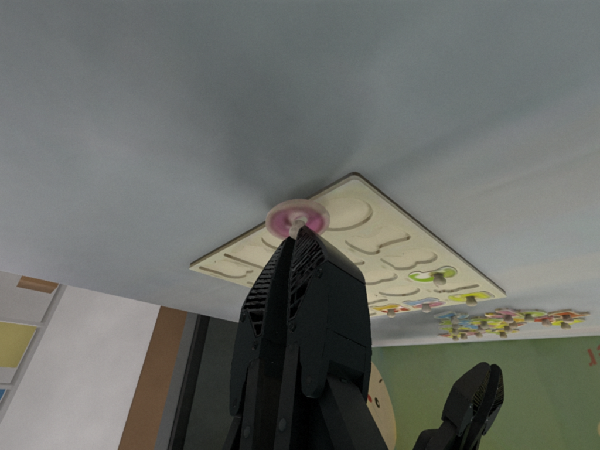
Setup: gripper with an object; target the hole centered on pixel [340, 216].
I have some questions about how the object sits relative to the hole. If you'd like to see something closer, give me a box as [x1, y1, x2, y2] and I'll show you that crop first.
[180, 130, 450, 400]
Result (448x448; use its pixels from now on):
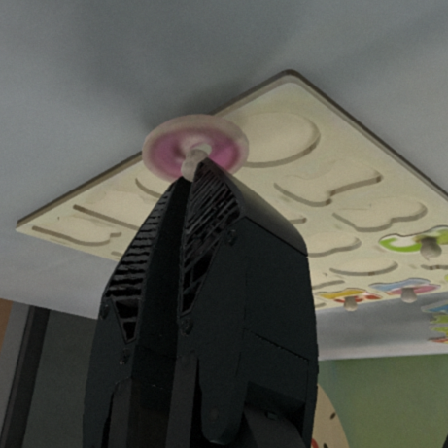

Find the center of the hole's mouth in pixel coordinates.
(265, 142)

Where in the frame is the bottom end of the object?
(193, 149)

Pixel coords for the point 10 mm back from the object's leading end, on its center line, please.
(192, 170)

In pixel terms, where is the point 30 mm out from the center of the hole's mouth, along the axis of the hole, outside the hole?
(267, 209)

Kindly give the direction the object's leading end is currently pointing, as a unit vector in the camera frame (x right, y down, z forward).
[0.06, -0.80, 0.60]

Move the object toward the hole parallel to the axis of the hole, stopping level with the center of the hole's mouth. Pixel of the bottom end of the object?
(194, 133)

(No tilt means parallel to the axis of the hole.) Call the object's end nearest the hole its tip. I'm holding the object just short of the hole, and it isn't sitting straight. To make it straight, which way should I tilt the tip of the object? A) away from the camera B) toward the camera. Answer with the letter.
B

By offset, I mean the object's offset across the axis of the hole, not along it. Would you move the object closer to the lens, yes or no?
No

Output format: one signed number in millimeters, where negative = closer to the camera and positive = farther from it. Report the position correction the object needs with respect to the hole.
6.3
